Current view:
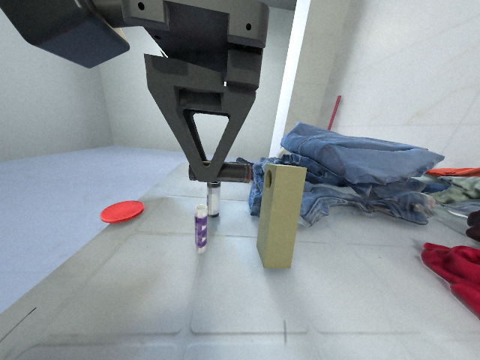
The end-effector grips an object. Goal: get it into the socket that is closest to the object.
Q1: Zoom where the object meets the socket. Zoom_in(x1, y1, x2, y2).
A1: zoom_in(190, 100, 330, 240)
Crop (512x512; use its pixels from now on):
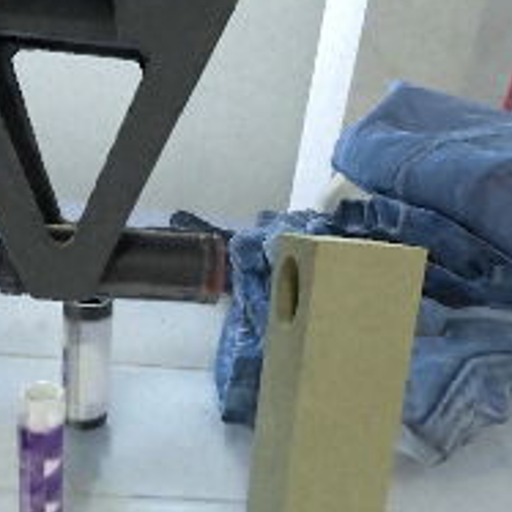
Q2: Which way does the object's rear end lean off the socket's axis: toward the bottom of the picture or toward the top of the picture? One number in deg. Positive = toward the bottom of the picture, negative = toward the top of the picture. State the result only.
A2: 1
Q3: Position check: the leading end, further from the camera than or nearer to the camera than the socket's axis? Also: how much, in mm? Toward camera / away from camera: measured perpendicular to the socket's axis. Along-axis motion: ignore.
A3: Unclear from this view: somewhere between 3.0 mm nearer and 8.0 mm further. A closer look or another angle would help.
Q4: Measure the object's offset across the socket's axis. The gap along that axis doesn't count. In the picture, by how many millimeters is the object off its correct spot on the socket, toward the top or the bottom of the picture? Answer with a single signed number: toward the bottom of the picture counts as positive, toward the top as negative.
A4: -4.6 mm
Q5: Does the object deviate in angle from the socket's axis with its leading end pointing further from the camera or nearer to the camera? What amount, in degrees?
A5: 1° further
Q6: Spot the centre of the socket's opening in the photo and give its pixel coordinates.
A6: [287, 291]
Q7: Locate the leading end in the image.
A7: [216, 270]
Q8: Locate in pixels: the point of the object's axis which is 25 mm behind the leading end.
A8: [126, 264]
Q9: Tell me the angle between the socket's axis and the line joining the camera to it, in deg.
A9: 72
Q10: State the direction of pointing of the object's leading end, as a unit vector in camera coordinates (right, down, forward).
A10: [0.99, 0.05, 0.13]
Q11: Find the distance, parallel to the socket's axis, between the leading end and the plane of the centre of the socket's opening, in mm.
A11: 20.6 mm
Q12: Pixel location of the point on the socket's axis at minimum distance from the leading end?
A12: [215, 286]
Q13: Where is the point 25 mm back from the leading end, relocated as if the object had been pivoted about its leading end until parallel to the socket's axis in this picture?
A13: [126, 263]
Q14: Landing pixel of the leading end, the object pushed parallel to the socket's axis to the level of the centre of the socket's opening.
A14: [288, 275]
